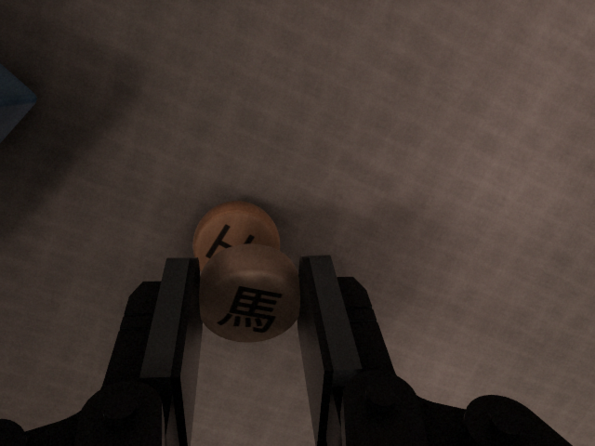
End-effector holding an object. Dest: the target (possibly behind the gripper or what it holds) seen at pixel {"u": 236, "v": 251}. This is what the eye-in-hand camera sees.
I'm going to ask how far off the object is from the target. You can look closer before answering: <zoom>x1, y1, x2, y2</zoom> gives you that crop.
<zoom>120, 160, 300, 340</zoom>
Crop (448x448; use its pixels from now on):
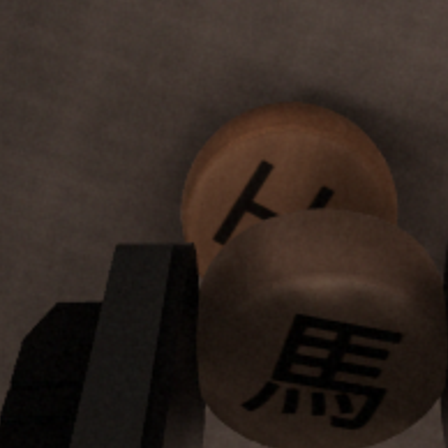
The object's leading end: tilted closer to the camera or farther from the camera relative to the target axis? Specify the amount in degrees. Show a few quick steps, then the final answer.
If it were straight, the object would be seen about 26° from end-on
It's seen about 44° from end-on
Its back end leans 44 - 26 = 18° farther from the camera, so its leading end points closer to the camera
=> closer, 18°
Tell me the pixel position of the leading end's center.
(322,297)
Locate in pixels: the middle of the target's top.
(290,228)
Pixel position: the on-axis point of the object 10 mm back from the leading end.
(323,370)
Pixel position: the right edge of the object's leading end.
(443,293)
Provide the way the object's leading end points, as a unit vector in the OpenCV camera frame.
[-0.09, -0.61, 0.79]
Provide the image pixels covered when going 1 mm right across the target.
8.8
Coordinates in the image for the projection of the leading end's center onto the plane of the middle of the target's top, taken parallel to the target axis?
(317,223)
